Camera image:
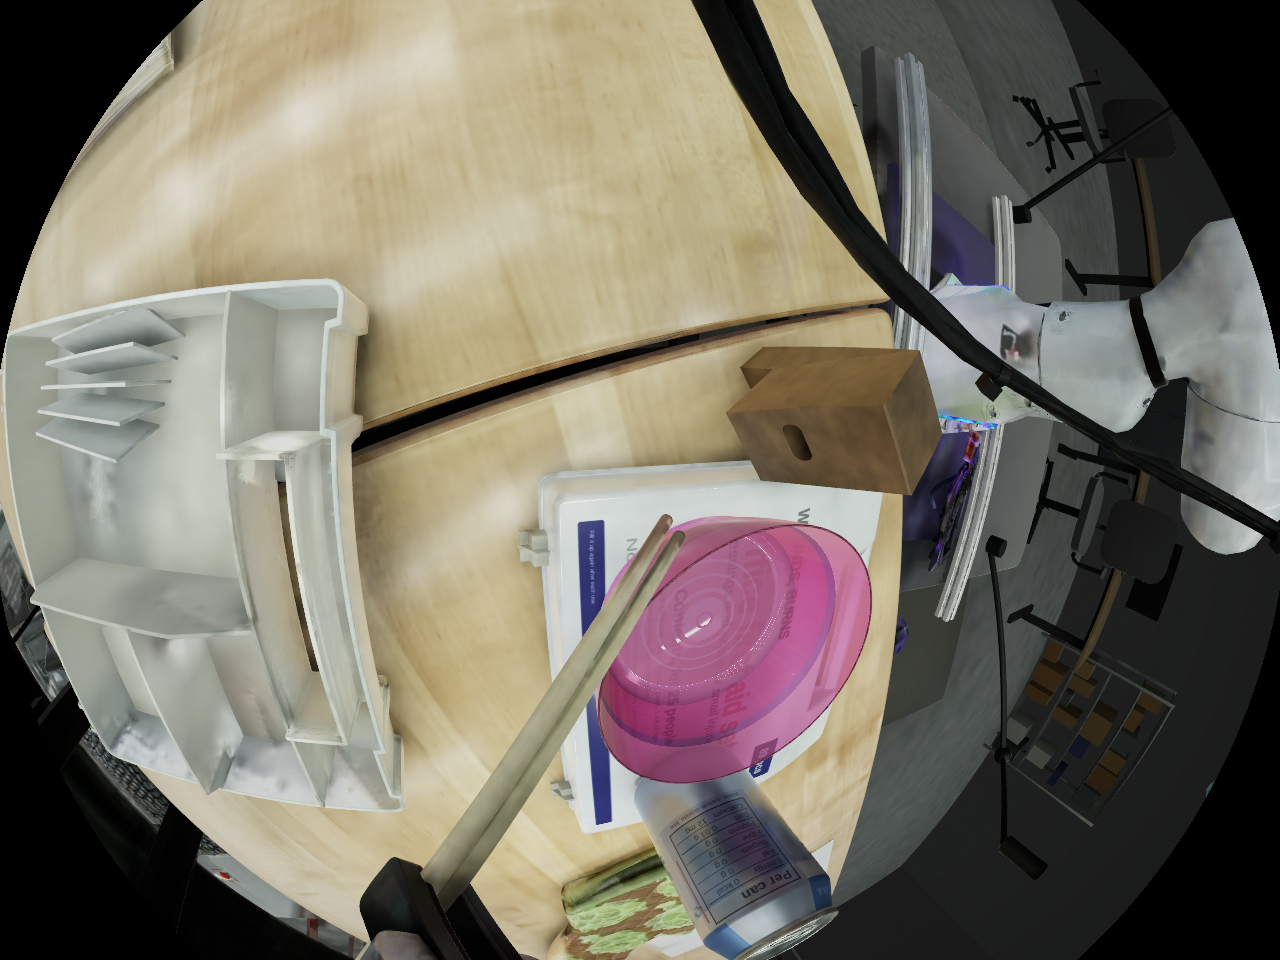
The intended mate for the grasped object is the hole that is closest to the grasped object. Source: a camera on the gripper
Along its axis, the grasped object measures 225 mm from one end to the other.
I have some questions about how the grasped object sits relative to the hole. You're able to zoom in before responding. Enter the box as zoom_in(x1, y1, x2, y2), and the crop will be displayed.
zoom_in(580, 330, 930, 680)
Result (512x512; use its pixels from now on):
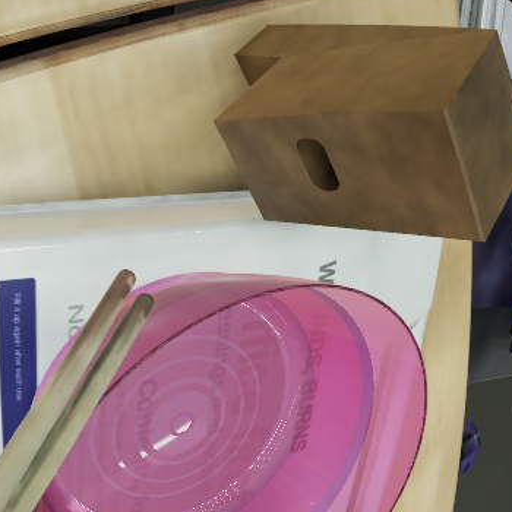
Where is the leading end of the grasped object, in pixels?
(139, 285)
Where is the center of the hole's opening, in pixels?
(317, 165)
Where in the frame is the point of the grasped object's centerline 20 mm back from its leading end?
(89, 366)
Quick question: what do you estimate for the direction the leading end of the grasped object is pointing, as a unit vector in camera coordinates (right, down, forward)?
[0.49, -0.69, 0.54]
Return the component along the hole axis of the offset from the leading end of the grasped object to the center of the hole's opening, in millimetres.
52.3
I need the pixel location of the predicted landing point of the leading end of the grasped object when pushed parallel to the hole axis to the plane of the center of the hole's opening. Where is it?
(287, 133)
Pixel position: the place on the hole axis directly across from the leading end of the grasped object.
(175, 322)
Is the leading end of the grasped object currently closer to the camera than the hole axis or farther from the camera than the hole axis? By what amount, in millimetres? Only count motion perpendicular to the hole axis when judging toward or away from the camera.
0.7 mm closer
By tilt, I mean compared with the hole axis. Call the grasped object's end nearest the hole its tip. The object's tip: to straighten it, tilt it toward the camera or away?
Toward, by 10°.
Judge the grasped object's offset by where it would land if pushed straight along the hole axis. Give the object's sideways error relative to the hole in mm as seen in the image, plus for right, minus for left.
-10.2 mm
